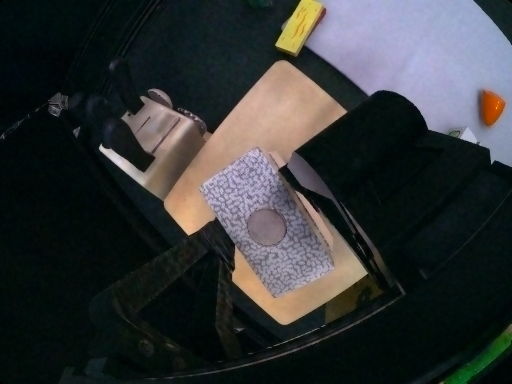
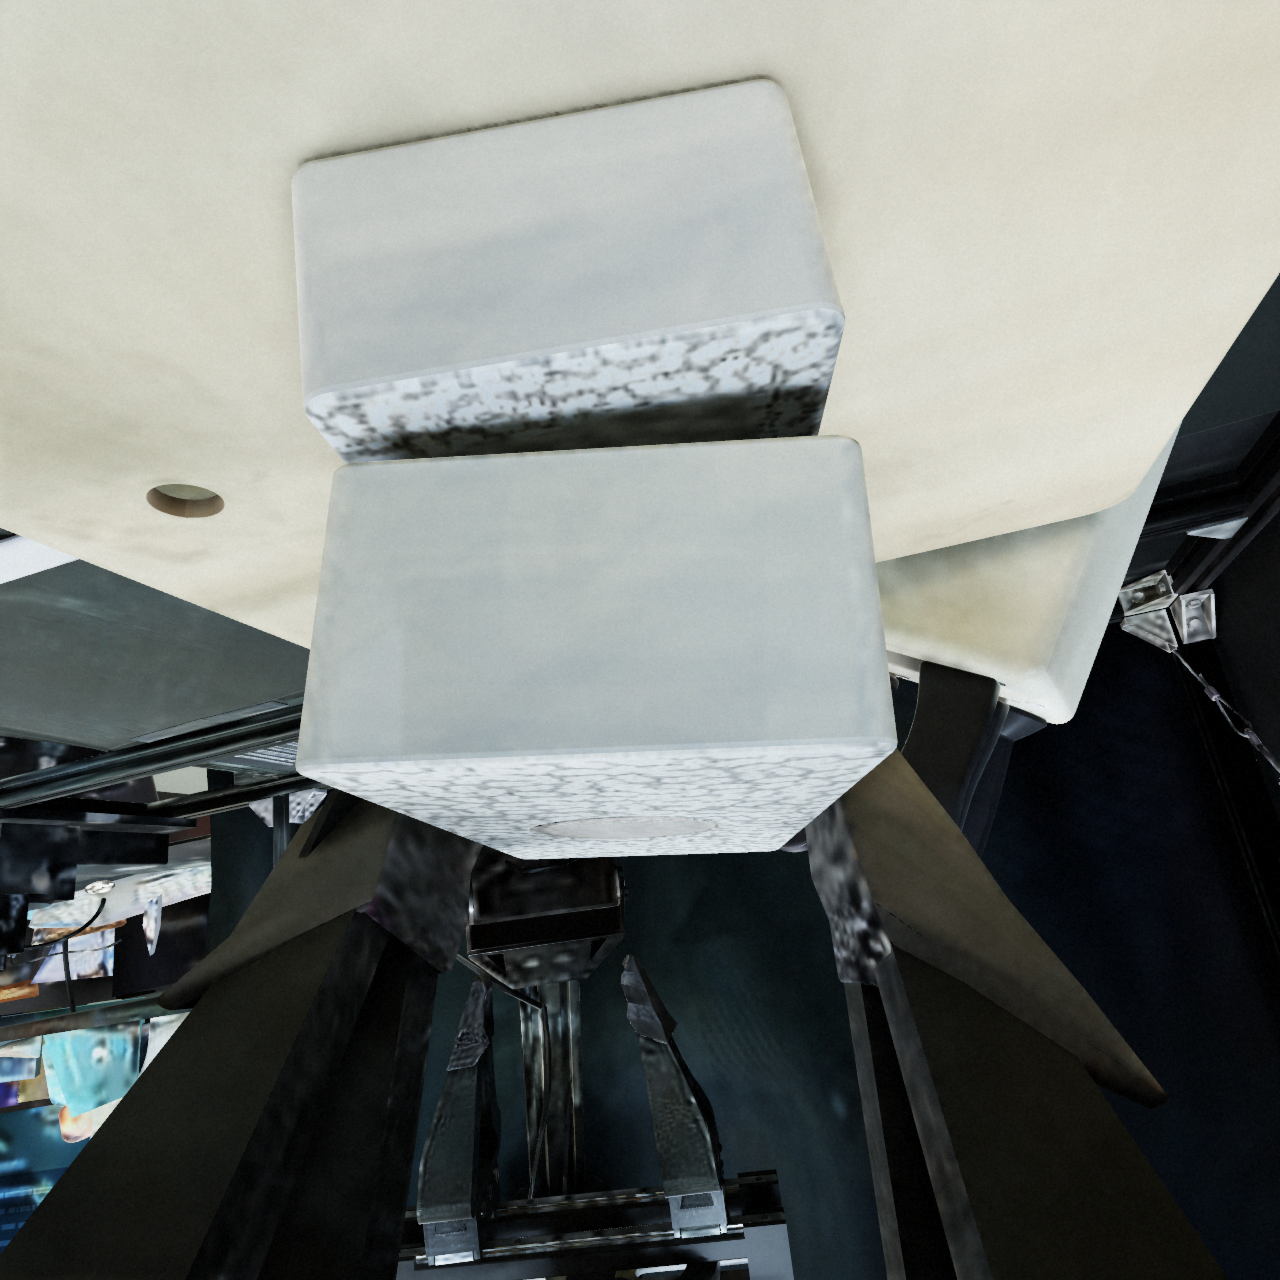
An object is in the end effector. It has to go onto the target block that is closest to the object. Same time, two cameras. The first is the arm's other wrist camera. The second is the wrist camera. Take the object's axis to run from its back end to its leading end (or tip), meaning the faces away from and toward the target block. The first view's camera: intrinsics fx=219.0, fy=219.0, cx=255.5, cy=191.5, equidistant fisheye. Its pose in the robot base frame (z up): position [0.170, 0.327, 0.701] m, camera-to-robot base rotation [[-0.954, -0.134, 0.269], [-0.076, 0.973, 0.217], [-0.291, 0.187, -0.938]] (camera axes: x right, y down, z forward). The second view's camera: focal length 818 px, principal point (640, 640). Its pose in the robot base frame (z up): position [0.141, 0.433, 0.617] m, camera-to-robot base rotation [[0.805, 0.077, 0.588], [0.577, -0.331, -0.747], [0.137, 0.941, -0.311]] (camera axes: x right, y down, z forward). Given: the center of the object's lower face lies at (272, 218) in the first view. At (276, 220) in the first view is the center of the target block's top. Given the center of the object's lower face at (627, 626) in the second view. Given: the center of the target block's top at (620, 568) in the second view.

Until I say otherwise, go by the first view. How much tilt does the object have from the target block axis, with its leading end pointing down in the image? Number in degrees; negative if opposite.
2
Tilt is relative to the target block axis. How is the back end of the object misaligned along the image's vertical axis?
Tilted up
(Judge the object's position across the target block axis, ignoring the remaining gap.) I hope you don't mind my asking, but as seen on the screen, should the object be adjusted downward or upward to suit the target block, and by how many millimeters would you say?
Downward, 2.6 mm
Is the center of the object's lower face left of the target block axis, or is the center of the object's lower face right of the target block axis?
left
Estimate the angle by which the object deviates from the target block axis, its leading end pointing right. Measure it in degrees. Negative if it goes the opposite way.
-6
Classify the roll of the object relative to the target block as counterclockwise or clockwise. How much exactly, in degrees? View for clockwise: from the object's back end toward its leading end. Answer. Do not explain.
clockwise, 1°
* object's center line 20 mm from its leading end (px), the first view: (267, 229)
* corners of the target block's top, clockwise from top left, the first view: (219, 185), (268, 149), (335, 254), (283, 279)
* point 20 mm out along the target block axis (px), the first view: (268, 232)
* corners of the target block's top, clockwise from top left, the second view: (278, 398), (859, 302), (770, 643), (518, 682)
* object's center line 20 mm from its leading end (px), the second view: (632, 816)
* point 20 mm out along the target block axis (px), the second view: (646, 755)
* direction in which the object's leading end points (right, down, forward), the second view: [-0.03, -0.94, 0.33]
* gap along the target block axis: 5.4 mm
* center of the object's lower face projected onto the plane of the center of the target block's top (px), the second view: (620, 580)
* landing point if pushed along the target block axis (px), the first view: (274, 215)
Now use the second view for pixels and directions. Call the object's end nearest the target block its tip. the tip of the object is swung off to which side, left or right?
right
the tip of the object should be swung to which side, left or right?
left
